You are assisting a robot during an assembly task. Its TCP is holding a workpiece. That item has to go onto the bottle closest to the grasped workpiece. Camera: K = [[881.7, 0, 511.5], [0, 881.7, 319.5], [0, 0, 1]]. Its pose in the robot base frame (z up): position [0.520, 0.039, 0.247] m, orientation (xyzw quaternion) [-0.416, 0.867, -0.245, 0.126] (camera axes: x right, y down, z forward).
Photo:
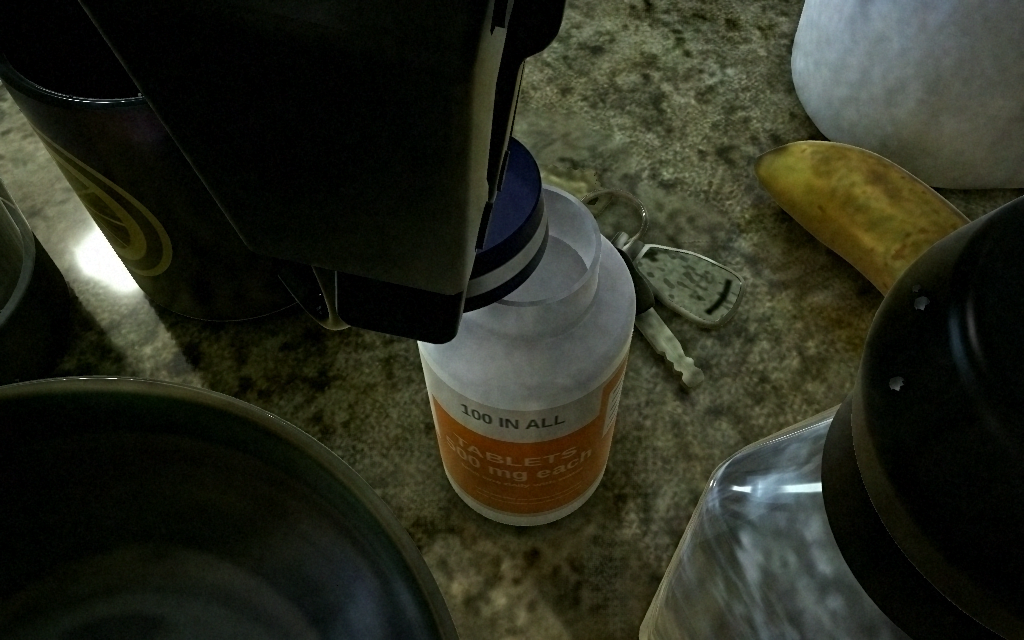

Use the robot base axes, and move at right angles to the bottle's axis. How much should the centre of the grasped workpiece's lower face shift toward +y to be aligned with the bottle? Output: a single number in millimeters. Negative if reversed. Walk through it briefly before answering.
Move to the right ≈ 15.2 mm, along [-0.57, -0.82, 0.00]
Move away from the viewer ≈ 1.6 mm, along [0.82, -0.57, 0.00]
y: 15.2 × -0.82 + 1.6 × -0.57 = -13.4 mm
So: -13.4

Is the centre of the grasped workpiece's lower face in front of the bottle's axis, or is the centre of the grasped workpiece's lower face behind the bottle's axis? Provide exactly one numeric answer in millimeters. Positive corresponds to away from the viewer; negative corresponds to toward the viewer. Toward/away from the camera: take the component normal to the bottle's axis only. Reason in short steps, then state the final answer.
Leading end at (446, 237), bottle at (523, 241)
Gap along the axis ≈ 4.9 mm
Pushed straight on, it lands at (448, 252)
Its miss has a component of 6.5 px toward the viewer
Scale that way ≈ 3.98 px/mm
Offset = 6.5 / 3.98 = 1.6 mm
So: -1.6

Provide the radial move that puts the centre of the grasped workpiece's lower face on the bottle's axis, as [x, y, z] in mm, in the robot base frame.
[-7.3, -13.5, 0.0]

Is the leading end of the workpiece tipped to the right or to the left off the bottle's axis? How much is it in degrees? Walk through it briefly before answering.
Leading end at (446, 237)
10 mm back along its center line: (439, 201)
If it were straight, that would be at (442, 205)
The difference has a component of 3.3 px to the left
At about 5.34 px/mm, that's 3.3 / 5.34 = 0.6 mm
Its upper end leans asin(0.6 / 10) = 3° that way, so its leading end points to the right
So: Right, 3 deg

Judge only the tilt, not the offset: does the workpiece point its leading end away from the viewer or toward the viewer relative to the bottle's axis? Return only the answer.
Toward

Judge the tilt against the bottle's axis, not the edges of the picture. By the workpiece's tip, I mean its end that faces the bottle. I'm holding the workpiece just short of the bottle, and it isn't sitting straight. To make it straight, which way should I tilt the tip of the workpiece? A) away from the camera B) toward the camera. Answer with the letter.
A

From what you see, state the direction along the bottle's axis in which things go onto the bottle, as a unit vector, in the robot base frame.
[0.00, 0.00, -1.00]

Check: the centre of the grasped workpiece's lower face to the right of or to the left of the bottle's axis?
Left

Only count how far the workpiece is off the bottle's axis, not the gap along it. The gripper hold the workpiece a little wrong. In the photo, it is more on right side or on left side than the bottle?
Left side

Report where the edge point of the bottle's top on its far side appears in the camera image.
(517, 181)

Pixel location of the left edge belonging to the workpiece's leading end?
(345, 248)

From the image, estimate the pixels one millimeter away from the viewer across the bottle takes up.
4.0

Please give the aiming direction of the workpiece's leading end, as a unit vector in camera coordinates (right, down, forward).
[0.08, 0.62, 0.78]

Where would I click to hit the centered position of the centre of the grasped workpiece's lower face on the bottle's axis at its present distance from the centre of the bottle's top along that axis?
(523, 226)

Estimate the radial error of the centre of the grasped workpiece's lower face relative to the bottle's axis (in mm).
15.3 mm
